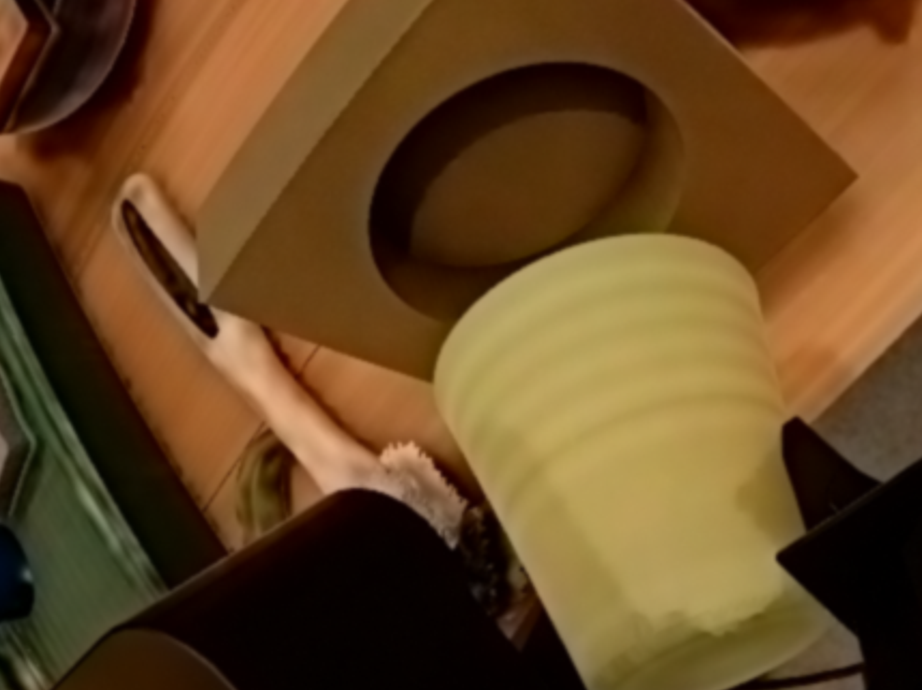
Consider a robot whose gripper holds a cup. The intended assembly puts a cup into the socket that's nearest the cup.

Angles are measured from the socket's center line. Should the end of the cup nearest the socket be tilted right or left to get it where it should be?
left
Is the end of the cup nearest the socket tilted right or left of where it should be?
right
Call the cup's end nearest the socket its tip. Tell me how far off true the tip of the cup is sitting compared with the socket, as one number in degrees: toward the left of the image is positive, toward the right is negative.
-5°
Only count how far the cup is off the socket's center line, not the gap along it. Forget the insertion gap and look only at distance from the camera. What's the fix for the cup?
Move it toward the camera.
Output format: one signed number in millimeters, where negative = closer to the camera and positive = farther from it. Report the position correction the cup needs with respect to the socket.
-20.6
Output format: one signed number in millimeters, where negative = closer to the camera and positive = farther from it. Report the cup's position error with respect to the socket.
20.6
